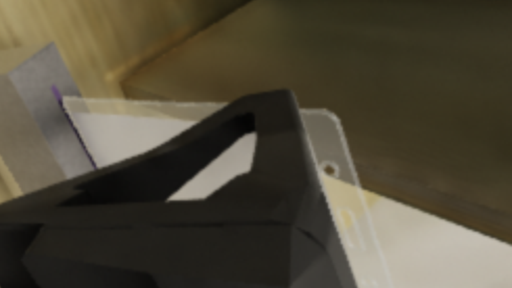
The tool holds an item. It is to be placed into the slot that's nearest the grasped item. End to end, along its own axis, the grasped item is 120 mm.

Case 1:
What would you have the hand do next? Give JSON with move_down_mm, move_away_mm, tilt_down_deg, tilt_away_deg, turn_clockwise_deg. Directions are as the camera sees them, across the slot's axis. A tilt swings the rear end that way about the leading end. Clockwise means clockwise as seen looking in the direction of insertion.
{"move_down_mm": 0.5, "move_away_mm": 3.5, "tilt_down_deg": -4, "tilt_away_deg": 6, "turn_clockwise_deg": 0}

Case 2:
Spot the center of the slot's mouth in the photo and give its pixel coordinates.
x=101, y=175

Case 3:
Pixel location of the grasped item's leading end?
x=101, y=174

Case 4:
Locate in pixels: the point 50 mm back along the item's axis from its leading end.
x=184, y=192

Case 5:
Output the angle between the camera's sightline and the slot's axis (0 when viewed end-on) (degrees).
42°

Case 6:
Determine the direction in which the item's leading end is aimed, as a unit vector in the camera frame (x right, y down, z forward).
[-0.63, -0.04, 0.77]

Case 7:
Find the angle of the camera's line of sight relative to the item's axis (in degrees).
36°

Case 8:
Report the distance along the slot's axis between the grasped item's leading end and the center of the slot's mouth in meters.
0.0038 m

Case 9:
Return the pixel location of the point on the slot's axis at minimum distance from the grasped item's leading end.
x=107, y=175

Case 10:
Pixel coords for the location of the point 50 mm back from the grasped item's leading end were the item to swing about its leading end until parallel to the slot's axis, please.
x=195, y=181

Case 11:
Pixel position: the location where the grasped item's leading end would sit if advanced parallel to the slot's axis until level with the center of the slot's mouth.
x=95, y=173
